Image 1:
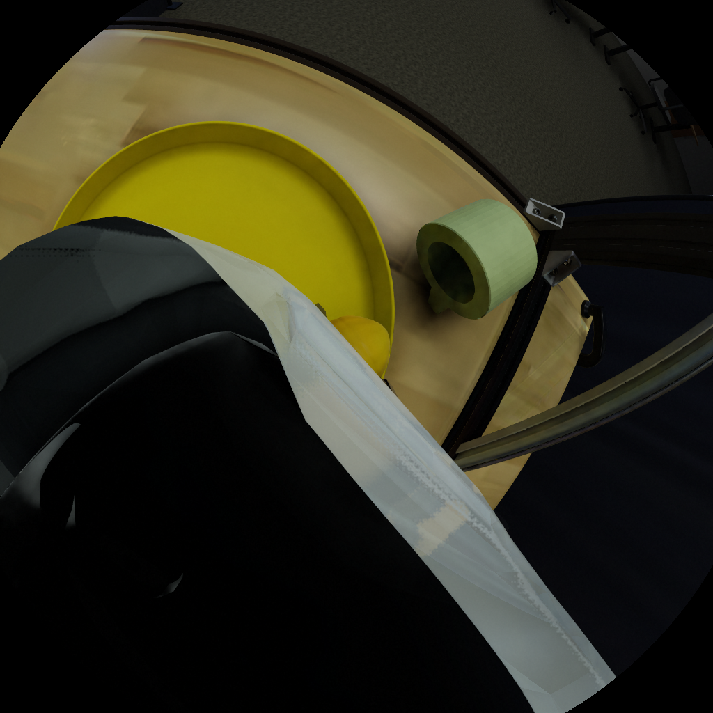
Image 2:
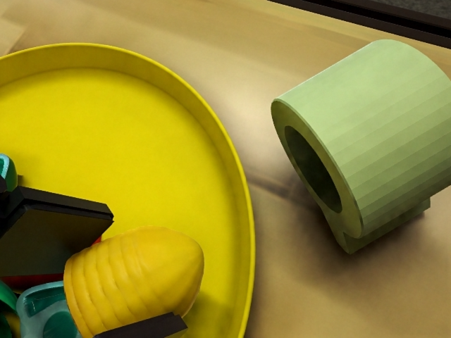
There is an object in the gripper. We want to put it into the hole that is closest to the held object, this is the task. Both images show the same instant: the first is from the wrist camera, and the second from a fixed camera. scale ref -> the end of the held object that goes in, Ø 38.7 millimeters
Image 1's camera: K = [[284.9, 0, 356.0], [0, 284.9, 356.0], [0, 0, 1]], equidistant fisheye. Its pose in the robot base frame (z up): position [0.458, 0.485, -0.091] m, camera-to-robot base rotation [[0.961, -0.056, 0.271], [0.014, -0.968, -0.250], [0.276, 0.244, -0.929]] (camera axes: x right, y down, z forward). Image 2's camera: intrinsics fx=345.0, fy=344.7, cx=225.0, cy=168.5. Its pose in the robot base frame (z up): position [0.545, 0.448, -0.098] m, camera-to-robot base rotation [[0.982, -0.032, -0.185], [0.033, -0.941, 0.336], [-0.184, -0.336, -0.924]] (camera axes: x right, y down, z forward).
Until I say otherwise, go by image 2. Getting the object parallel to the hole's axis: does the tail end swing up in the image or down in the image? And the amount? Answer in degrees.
Down, 1 degree

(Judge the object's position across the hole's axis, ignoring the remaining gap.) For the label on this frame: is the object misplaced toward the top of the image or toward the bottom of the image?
Bottom

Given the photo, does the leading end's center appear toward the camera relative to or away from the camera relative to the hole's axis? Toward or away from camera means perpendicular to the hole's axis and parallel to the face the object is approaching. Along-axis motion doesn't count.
Toward

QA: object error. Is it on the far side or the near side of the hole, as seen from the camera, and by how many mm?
Near side, 7.2 mm

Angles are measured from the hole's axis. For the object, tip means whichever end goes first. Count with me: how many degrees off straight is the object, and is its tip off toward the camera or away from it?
3 degrees, away from the camera.

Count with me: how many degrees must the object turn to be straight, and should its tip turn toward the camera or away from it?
3 degrees, toward the camera.
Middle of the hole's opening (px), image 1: (449, 273)
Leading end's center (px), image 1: (385, 330)
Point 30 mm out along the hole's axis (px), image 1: (408, 298)
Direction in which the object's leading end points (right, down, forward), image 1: [0.82, -0.55, 0.15]
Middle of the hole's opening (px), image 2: (311, 169)
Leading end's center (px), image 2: (200, 247)
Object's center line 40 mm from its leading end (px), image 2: (103, 303)
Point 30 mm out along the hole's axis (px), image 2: (244, 208)
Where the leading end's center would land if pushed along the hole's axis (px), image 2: (321, 177)
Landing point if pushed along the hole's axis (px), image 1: (459, 282)

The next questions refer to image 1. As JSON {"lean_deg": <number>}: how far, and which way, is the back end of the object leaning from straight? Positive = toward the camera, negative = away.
{"lean_deg": 3}

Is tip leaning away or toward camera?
away
